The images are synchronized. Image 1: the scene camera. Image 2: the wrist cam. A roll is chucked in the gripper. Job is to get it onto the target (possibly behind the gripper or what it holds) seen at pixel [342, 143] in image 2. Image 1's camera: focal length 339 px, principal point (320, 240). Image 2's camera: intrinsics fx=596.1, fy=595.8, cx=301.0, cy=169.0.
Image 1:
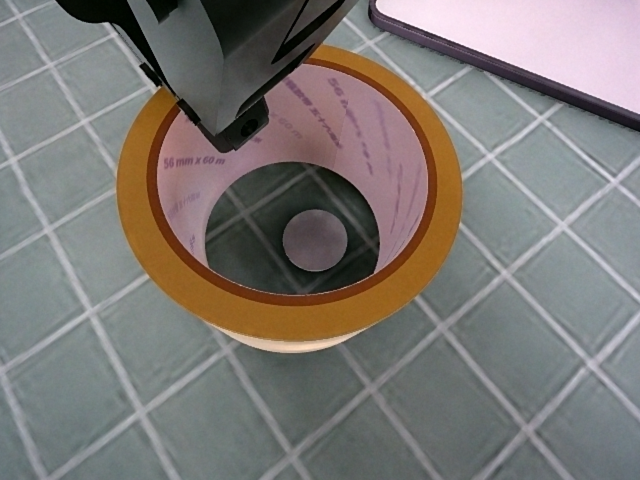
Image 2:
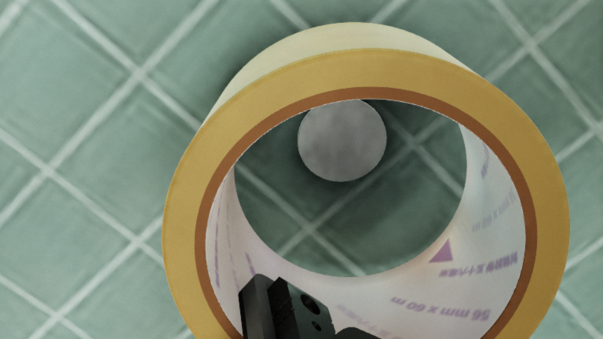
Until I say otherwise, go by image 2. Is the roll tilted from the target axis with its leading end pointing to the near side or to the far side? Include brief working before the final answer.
If it were straight, the roll would be seen about 25° from end-on
It's seen about 20° from end-on
Its back end leans 25 - 20 = 5° to the near side, so its leading end points to the far side
=> far side

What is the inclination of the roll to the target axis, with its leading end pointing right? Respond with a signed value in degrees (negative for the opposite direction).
+1

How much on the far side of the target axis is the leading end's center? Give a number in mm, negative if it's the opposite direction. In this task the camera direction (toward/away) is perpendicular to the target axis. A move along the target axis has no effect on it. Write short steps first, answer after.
Image 2: leading end at (349, 174), target at (342, 143)
Image 1: leading end at (294, 235), target at (315, 237)
Let g be the gap along the axis, d the offset away from image 2's camera, and s the offset to the right in image 2
s ≈ -0.1 mm
In image 2 it looks 10.0 mm out along the axis: 0.37 g + 0.93 d = 10.0
In image 1 it looks -8.9 mm across the axis (right is positive): -0.99 d + 0.11 s = -8.9
Solving: g = 4.5 mm, d = 9.0 mm
=> +9.0
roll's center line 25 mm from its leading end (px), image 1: (295, 209)
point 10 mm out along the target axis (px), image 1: (315, 228)
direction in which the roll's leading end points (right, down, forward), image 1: [-0.09, 0.36, 0.93]
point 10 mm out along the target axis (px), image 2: (345, 155)
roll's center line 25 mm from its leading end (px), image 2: (355, 205)
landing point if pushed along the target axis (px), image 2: (348, 168)
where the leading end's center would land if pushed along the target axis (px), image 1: (295, 239)

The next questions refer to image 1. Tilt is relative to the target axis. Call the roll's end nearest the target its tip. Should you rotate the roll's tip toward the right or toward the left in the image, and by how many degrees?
Toward the right, 5°
